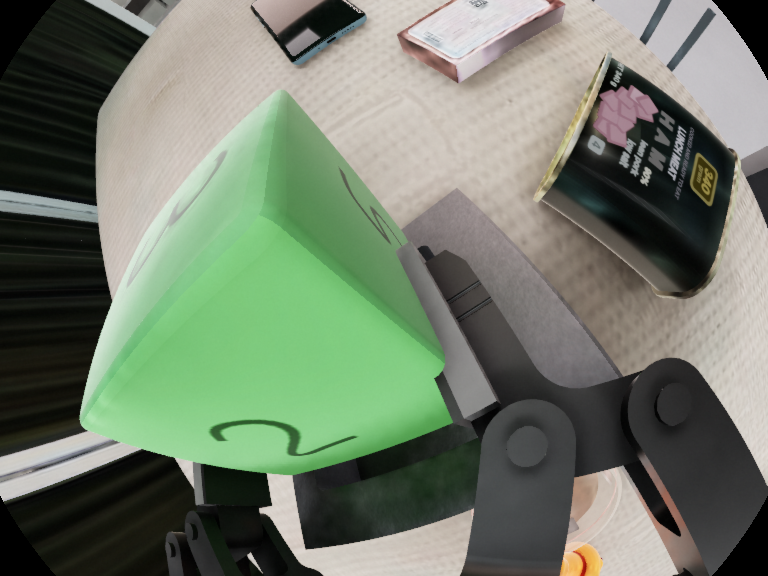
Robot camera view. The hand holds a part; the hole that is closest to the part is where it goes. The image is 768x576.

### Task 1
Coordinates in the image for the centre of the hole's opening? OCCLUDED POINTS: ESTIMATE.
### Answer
(374, 364)
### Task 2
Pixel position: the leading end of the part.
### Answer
(348, 350)
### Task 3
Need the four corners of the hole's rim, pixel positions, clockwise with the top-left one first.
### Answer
(296, 334), (422, 238), (526, 410), (319, 500)
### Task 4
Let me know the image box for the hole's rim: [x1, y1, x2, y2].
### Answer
[296, 238, 526, 500]
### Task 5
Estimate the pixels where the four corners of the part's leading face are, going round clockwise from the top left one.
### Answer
(272, 318), (400, 227), (494, 402), (292, 485)
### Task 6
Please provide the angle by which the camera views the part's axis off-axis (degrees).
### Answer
43°
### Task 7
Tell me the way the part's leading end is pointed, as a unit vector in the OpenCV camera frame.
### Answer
[0.51, 0.48, 0.71]
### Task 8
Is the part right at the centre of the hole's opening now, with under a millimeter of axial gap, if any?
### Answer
no
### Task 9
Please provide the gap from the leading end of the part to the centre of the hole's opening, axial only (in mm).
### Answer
10.0 mm
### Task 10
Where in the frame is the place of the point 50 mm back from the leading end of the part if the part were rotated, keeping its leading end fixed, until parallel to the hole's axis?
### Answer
(218, 274)
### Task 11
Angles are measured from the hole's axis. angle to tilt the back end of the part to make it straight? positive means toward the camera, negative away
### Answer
-5°
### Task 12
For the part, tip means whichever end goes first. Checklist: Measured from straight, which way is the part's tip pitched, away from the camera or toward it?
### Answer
The tip is pitched 5° away from the camera.
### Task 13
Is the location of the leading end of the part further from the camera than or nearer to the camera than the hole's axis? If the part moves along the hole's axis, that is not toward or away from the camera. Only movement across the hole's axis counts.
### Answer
further
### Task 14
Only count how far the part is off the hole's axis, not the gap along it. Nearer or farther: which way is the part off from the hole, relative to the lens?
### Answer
Farther
